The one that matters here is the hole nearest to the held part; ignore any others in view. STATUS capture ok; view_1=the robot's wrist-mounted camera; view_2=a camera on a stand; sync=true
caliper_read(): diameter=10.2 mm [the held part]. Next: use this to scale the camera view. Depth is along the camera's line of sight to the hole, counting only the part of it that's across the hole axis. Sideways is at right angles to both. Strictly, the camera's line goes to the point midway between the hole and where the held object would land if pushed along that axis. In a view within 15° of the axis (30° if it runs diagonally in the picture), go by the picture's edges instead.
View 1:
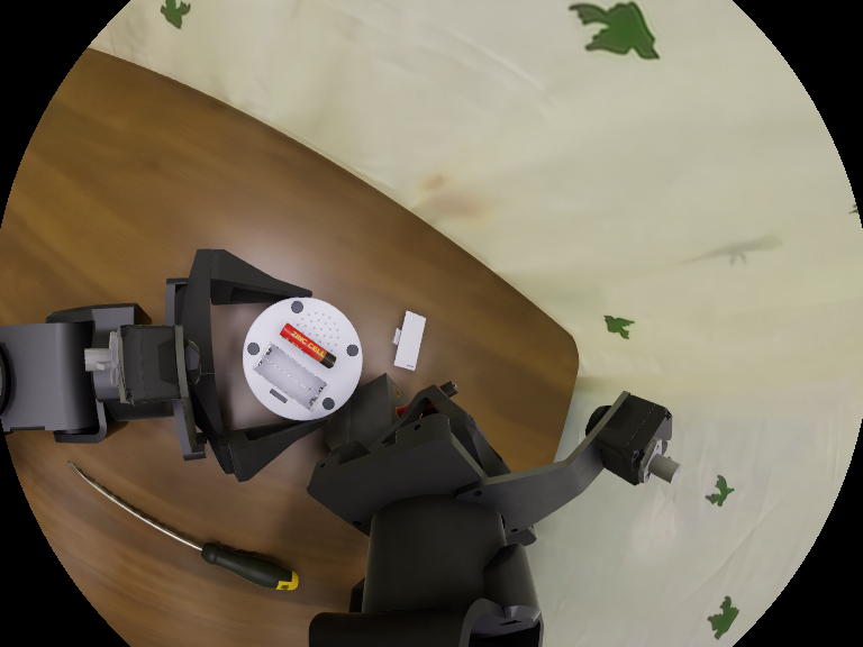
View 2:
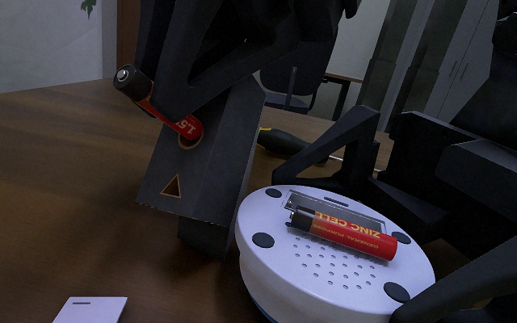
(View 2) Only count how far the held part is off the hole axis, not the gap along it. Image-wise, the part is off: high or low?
High
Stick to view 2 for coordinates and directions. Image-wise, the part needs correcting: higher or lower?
Lower
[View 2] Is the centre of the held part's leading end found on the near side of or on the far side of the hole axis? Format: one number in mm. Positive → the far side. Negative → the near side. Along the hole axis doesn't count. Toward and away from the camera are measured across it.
-0.6
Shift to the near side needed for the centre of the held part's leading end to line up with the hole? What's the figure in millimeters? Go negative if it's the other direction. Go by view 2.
-0.6
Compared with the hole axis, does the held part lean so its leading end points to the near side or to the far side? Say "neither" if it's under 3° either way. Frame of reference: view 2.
neither
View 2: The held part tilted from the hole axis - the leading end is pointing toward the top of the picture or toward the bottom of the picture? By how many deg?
Down, 1°
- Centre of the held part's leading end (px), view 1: (400, 416)
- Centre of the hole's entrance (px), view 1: (401, 415)
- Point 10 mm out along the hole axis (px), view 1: (413, 409)
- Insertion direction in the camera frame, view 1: [-0.85, 0.52, 0.08]
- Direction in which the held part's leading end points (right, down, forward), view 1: [-0.85, 0.52, 0.09]
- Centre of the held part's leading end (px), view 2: (194, 130)
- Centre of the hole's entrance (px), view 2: (190, 135)
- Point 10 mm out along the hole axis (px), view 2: (177, 125)
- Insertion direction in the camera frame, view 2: [0.38, 0.33, 0.86]
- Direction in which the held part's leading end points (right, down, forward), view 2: [0.37, 0.34, 0.86]
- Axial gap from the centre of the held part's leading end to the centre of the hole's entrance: 0.4 mm
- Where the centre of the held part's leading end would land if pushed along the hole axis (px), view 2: (194, 130)
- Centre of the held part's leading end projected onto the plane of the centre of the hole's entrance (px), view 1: (400, 416)
